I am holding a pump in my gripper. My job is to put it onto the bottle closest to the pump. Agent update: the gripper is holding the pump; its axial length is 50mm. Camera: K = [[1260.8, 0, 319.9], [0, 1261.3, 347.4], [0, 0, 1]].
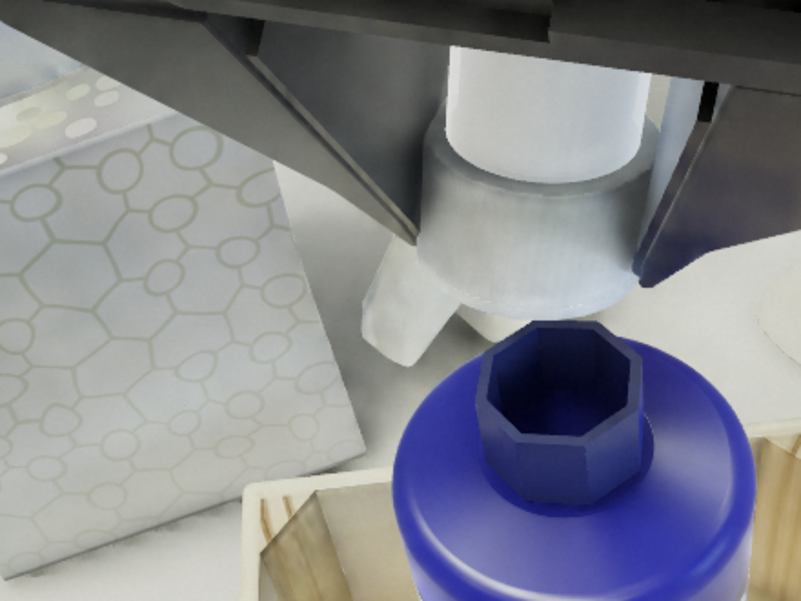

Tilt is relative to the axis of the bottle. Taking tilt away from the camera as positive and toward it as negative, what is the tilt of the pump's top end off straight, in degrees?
+9°
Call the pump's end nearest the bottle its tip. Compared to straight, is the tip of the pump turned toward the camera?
Yes
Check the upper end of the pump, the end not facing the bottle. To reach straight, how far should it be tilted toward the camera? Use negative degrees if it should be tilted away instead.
9°
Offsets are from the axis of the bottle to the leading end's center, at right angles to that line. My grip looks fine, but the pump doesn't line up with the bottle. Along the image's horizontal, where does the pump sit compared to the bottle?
To the left of it.
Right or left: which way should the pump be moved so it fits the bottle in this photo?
right
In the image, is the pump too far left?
Yes
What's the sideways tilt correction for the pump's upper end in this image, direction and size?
Left, 10°
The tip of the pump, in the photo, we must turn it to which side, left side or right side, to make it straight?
right
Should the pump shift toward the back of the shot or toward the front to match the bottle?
Toward the front
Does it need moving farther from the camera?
No.
